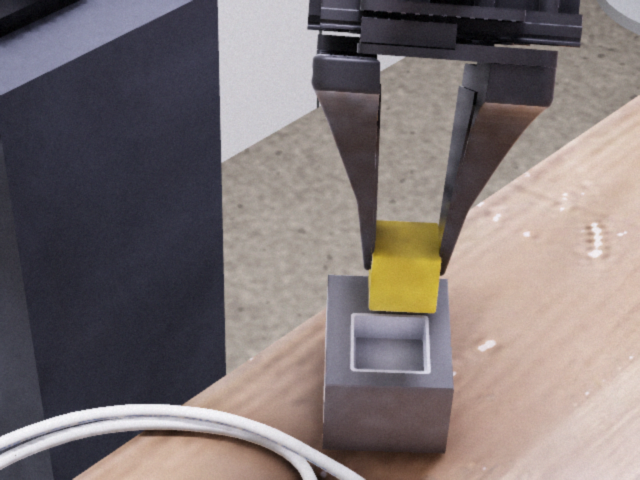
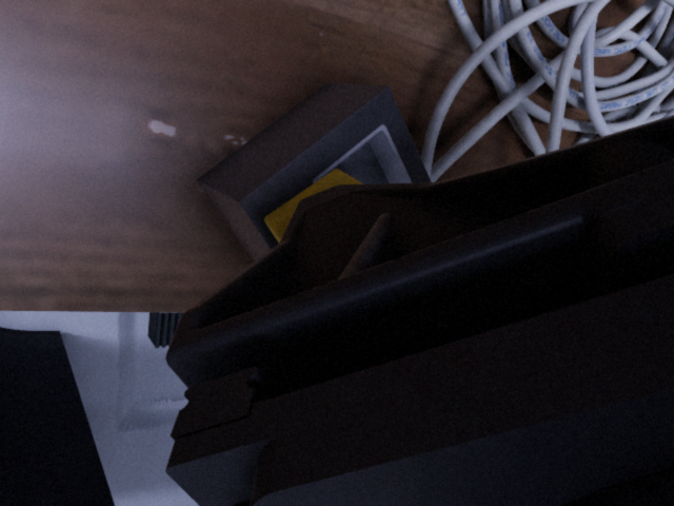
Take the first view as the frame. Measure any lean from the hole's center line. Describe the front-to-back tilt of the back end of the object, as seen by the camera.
Leaning away from the camera

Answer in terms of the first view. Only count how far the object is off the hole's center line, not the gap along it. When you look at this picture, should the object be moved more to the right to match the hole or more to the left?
left

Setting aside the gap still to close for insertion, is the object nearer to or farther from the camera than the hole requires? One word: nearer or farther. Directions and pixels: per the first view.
farther

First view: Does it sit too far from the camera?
Yes.
